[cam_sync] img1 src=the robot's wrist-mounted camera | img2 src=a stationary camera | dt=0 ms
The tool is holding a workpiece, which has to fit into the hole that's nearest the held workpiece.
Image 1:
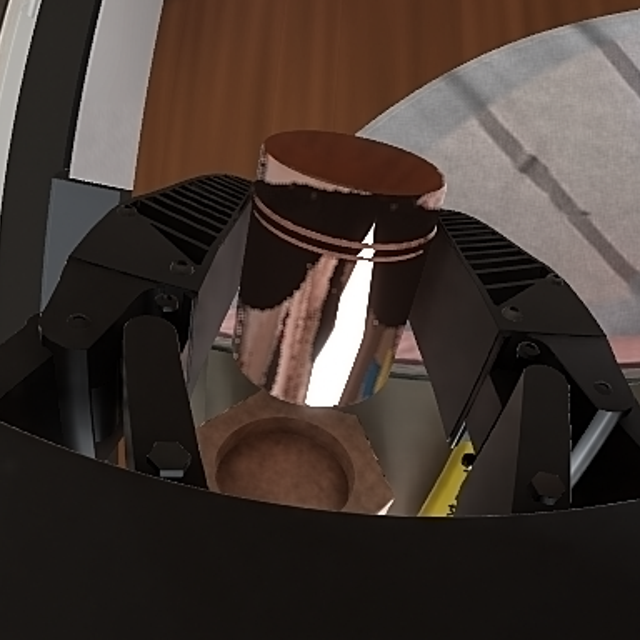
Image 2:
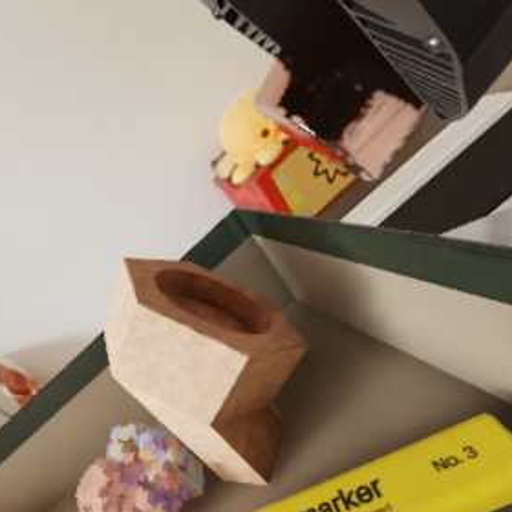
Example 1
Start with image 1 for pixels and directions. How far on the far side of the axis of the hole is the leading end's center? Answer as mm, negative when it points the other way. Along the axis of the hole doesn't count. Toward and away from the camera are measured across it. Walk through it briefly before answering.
Image 1: leading end at (311, 354), hole at (285, 470)
Image 2: leading end at (311, 144), hole at (213, 299)
Let g be the gap along the axis, d the offset away from image 1's camera, and s the offset to the right in image 1
s ≈ 0.8 mm
In image 1 it looks 32.6 mm out along the axis: 0.5 g + 0.87 d = 32.6
In image 2 it looks 51.5 mm out along the axis: 0.95 g + 0.17 d - 0.26 s = 51.5
Solving: g = 53.2 mm, d = 6.9 mm
Answer: +6.9
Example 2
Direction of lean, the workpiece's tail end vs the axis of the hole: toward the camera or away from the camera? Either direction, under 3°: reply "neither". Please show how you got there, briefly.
Leading end at (311, 354)
50 mm back along its center line: (350, 185)
If it were straight, that would be at (341, 197)
The difference has a component of 15.7 px away from the camera
At about 2.13 px/mm, that's 15.7 / 2.13 = 7.4 mm
Its tail end leans asin(7.4 / 50) = 9° that way, so its leading end points toward the camera
Answer: away
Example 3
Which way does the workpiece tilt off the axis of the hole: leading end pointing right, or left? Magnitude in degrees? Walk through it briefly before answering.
Leading end at (311, 354)
50 mm back along its center line: (350, 185)
If it were straight, that would be at (341, 197)
The difference has a component of 7.0 px right
At about 4.5 px/mm, that's 7.0 / 4.5 = 1.6 mm
Its tail end leans asin(1.6 / 50) = 2° that way, so its leading end points left
Answer: left, 2°
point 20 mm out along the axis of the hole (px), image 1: (291, 439)
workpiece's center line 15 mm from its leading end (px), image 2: (347, 88)
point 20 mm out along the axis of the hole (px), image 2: (239, 245)
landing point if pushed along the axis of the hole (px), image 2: (231, 304)
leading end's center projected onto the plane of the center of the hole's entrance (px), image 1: (291, 454)
